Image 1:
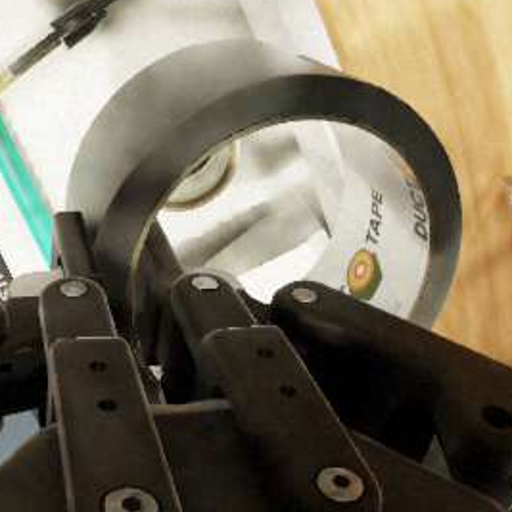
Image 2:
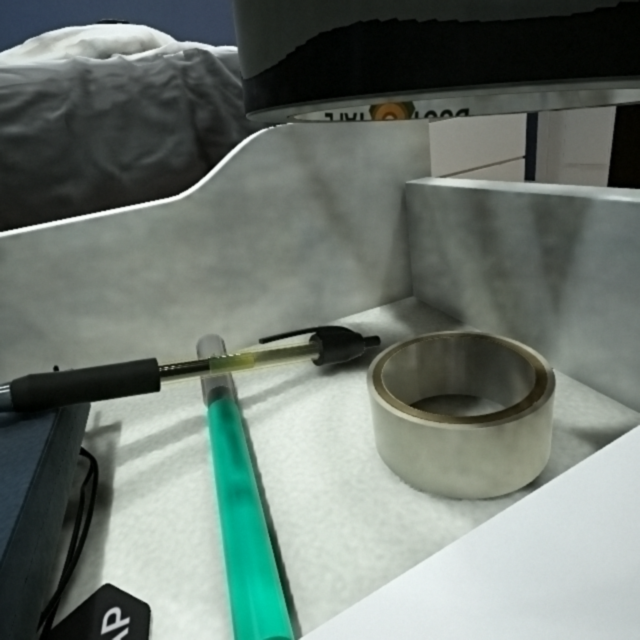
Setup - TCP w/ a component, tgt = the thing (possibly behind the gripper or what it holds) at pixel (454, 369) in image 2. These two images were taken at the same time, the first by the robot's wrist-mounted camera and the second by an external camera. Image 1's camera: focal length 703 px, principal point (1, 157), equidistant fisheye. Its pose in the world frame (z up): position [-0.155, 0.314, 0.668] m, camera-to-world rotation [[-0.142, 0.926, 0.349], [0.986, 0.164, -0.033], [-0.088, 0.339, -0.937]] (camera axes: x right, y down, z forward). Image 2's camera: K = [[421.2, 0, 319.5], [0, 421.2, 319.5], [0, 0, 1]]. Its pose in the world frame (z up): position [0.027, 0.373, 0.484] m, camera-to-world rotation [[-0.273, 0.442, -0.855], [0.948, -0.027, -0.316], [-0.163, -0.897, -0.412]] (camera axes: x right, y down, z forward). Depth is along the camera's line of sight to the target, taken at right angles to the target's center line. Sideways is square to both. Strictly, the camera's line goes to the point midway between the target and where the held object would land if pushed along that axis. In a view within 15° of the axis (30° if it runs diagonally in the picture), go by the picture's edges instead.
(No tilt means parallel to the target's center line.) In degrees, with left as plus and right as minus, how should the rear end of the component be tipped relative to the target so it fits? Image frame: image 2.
+6°

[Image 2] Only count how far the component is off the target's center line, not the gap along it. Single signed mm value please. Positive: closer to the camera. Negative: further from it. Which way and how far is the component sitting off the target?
-7.7

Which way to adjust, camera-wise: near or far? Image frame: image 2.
Near.

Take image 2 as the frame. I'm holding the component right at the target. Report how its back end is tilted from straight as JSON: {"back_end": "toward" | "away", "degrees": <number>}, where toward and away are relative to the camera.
{"back_end": "away", "degrees": 2}
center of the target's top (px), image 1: (178, 153)
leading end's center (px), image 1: (228, 203)
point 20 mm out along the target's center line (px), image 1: (186, 172)
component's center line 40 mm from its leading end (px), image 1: (278, 265)
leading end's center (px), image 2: (464, 113)
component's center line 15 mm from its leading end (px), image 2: (470, 34)
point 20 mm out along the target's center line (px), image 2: (451, 302)
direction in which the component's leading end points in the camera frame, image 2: [0.05, 0.91, 0.41]
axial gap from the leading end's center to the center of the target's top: 62.6 mm
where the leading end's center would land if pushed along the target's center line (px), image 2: (469, 355)
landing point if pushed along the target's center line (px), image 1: (193, 136)
